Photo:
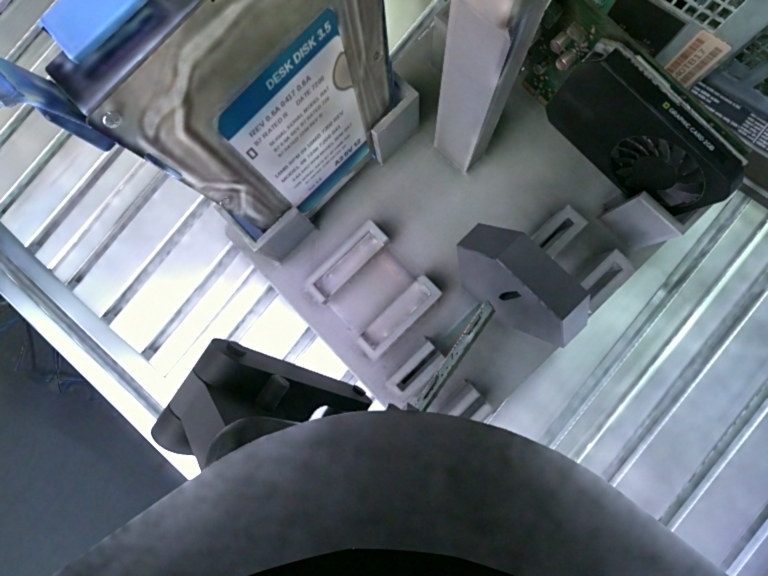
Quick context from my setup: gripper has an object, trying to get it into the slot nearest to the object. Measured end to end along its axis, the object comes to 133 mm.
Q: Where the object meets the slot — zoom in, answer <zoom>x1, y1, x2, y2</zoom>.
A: <zoom>360, 240, 550, 430</zoom>
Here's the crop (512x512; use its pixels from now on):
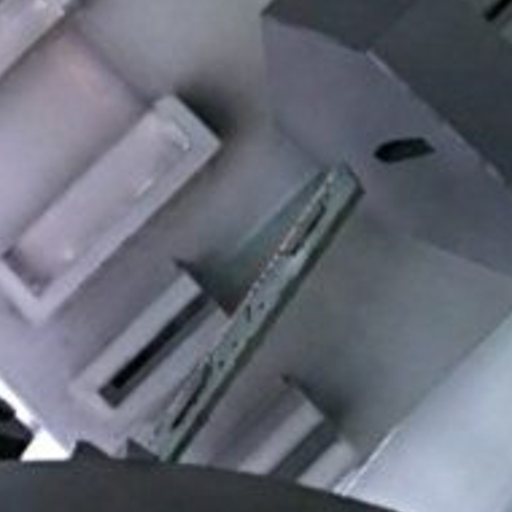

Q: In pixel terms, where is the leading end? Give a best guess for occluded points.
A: (352, 173)

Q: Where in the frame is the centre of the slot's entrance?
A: (398, 150)

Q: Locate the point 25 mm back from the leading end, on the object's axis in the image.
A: (267, 296)

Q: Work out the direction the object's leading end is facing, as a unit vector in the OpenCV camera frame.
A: [0.52, -0.84, -0.19]

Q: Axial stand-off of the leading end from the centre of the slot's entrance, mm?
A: 8.0 mm

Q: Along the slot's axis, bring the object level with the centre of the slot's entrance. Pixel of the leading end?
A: (386, 139)

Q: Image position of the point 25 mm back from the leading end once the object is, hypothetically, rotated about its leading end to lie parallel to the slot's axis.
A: (243, 280)

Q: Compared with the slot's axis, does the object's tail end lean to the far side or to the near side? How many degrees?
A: 15° to the far side

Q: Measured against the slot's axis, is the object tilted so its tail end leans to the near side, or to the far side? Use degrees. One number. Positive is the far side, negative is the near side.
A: +15

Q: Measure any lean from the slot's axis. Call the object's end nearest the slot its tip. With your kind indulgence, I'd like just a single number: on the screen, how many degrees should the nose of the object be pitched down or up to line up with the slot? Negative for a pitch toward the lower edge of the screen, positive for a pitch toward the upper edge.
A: -10°

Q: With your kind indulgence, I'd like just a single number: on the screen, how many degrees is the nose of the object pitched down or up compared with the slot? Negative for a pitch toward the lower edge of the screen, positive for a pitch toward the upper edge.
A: +10°

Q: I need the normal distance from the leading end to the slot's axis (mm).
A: 2.6
